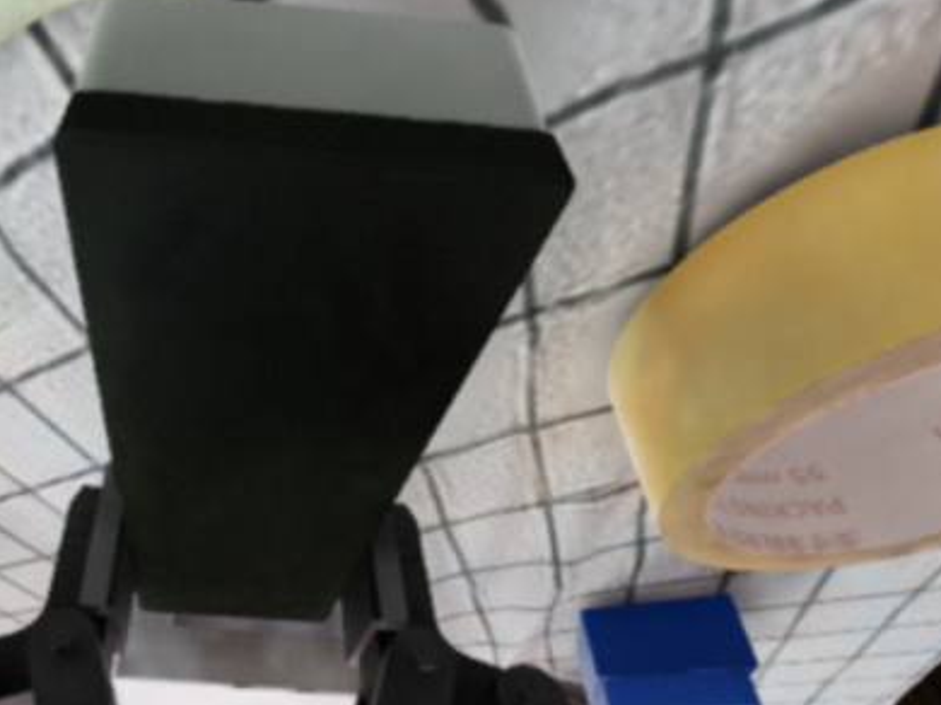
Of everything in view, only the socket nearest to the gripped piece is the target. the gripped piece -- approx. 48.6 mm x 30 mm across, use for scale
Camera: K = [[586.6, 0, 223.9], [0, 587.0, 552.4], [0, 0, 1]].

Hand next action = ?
Shift the gripped piece 8.8 mm right and 5.5 mm farther from the camera. Then guide it straight in.
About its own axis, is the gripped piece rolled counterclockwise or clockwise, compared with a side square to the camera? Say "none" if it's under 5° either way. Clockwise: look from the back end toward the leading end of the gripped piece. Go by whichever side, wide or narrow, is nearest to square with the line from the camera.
Counterclockwise
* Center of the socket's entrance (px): (265, 574)
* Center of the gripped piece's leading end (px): (234, 567)
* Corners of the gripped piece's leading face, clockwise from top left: (152, 513), (320, 525), (324, 625), (140, 613)
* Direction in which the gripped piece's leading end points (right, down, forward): [-0.06, 0.47, 0.88]
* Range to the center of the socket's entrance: 16.8 cm
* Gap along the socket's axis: 10.8 mm
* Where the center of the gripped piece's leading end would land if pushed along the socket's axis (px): (231, 585)
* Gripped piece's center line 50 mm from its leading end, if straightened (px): (253, 443)
